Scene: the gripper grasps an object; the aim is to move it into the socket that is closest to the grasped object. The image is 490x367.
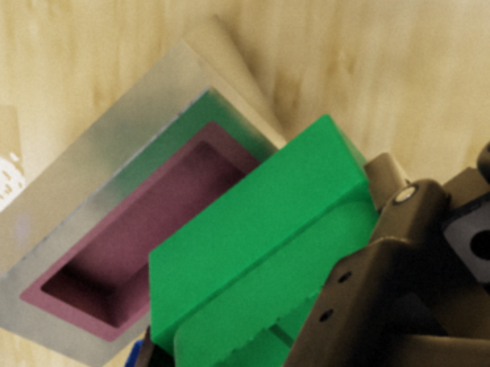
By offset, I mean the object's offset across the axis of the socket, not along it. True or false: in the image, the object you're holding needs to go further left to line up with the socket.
True
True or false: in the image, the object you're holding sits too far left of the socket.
False
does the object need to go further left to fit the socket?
yes
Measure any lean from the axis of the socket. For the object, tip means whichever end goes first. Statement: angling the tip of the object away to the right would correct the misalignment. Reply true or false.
false
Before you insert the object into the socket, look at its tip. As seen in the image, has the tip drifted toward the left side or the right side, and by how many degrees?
The right side, 9 degrees
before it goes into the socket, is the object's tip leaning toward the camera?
no
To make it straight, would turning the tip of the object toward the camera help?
Yes
